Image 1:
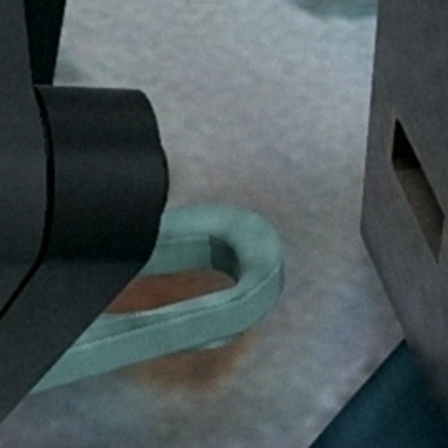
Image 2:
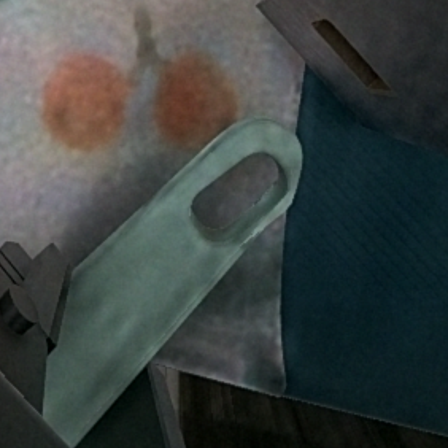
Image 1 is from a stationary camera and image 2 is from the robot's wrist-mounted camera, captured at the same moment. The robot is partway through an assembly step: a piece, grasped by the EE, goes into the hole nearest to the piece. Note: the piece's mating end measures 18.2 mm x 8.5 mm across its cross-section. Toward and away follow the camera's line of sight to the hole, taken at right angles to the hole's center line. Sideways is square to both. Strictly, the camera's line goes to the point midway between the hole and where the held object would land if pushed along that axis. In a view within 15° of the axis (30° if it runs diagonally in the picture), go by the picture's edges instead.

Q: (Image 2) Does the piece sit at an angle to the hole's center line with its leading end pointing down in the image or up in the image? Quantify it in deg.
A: 0 degrees
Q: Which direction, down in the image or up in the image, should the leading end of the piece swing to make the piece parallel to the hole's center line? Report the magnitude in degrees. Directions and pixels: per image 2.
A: 0 degrees
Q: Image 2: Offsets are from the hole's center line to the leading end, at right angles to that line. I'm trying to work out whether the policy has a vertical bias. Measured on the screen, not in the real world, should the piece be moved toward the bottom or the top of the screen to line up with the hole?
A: Top
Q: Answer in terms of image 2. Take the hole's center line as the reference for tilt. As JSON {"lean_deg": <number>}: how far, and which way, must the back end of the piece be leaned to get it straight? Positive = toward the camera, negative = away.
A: {"lean_deg": 2}
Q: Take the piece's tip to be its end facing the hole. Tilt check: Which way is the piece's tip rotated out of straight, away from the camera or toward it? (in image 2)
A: The tip is rotated 2° toward the camera.
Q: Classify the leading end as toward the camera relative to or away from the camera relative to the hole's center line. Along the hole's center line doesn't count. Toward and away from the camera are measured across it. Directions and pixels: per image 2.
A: away
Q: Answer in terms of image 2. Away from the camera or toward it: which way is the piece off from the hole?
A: away
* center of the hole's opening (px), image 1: [416, 188]
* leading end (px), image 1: [281, 253]
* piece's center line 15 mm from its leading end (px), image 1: [170, 278]
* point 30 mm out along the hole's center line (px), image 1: [198, 230]
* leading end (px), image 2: [289, 129]
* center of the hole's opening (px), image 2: [348, 54]
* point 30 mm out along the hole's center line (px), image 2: [246, 156]
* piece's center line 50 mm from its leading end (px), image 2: [107, 313]
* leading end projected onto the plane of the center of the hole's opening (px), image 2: [351, 66]
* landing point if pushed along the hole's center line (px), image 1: [422, 224]
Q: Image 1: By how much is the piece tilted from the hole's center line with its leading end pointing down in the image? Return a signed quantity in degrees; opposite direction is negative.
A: -1
